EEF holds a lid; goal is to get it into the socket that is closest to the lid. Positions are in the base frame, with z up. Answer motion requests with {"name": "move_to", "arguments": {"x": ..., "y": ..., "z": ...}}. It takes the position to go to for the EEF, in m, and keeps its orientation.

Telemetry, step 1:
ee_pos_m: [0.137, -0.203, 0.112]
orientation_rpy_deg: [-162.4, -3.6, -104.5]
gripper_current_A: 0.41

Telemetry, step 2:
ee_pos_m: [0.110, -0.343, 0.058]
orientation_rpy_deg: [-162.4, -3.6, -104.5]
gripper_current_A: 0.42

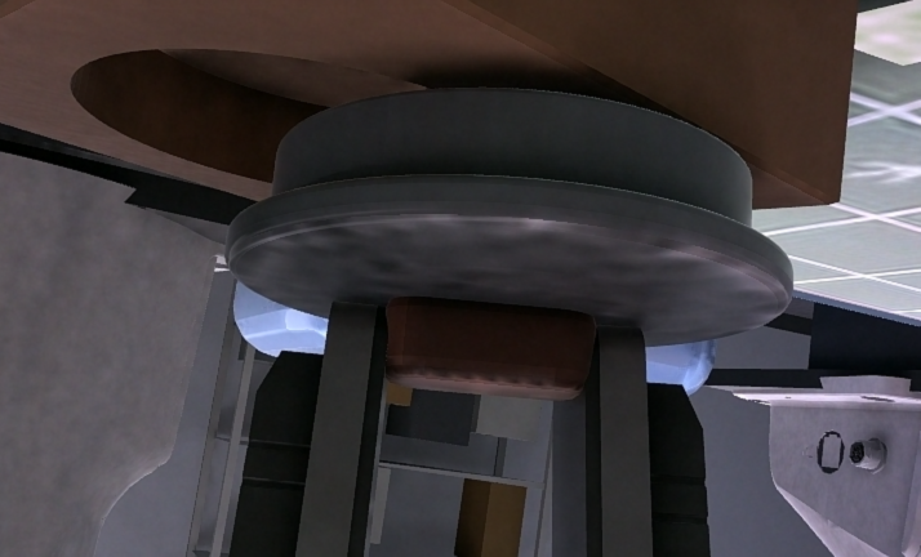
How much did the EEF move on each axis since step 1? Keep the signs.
[-0.027, -0.140, -0.054]

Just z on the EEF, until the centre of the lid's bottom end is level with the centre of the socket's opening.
{"name": "move_to", "arguments": {"x": 0.110, "y": -0.343, "z": 0.053}}
